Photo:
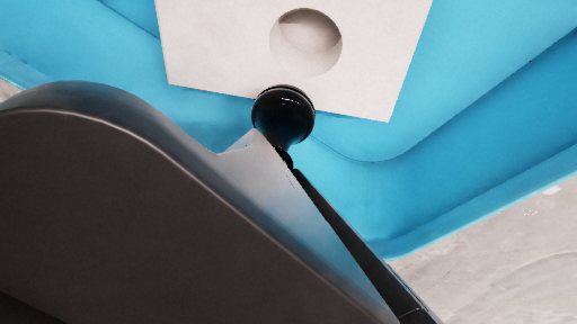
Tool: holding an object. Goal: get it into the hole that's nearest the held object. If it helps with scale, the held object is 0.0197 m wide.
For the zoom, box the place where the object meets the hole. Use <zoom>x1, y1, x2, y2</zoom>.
<zoom>170, 0, 400, 230</zoom>
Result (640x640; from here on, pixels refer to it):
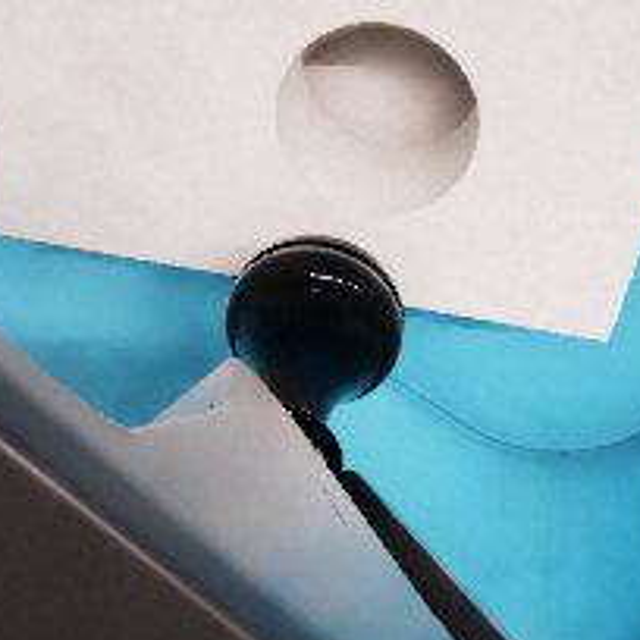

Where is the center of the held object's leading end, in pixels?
(320, 305)

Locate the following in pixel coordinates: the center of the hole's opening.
(376, 125)

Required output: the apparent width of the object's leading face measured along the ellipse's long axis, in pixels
171

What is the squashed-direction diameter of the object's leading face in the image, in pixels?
139

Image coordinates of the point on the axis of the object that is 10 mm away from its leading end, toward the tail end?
(304, 359)

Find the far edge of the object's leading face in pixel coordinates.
(302, 369)

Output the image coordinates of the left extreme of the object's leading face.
(237, 281)

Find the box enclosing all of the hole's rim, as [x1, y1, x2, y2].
[275, 22, 479, 214]

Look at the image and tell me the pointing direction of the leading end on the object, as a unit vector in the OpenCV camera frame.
[0.16, -0.67, 0.72]

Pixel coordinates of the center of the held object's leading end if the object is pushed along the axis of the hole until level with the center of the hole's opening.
(344, 223)

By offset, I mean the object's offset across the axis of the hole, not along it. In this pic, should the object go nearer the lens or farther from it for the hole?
Nearer

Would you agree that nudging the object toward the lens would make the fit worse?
No
